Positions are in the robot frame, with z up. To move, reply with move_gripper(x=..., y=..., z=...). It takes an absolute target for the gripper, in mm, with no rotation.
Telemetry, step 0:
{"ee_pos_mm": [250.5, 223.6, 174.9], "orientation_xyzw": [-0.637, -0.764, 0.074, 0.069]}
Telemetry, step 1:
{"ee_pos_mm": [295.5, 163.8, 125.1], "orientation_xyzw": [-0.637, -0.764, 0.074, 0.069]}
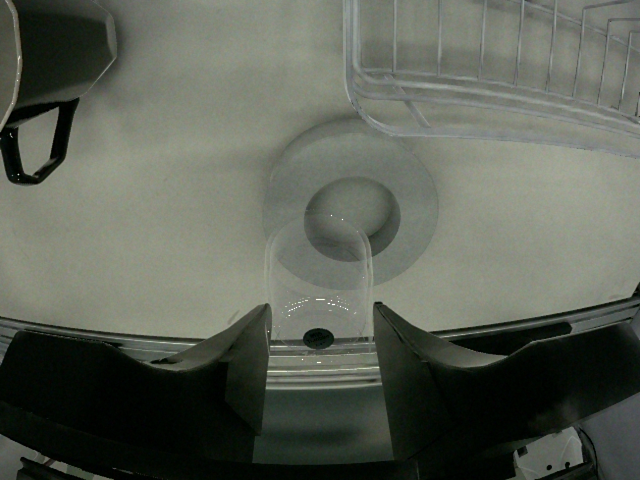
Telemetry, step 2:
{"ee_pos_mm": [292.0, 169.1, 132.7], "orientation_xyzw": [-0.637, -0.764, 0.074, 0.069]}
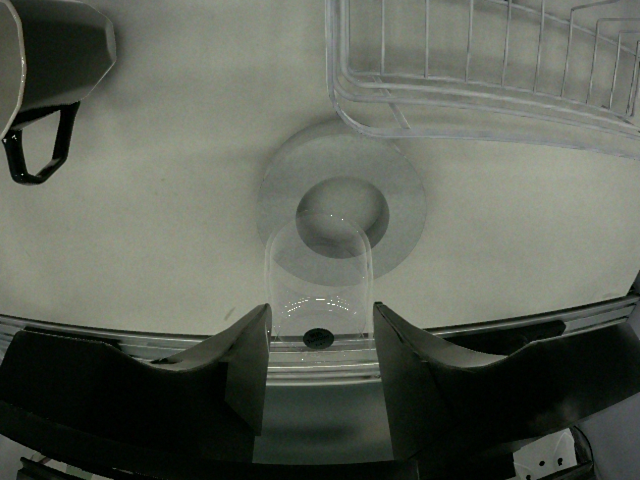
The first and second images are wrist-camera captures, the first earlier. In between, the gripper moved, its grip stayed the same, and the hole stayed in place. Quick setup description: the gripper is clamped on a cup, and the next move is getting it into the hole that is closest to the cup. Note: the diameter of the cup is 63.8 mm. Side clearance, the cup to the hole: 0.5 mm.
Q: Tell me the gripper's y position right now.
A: 169.1

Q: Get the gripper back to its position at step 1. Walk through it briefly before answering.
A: Now at [292.0, 169.1, 132.7]
Move by [3.5, -5.3, -7.6]
x: 292.0 + 3.5 = 295.5
y: 169.1 - 5.3 = 163.8
z: 132.7 - 7.6 = 125.1
Answer: move_gripper(x=295.5, y=163.8, z=125.1)
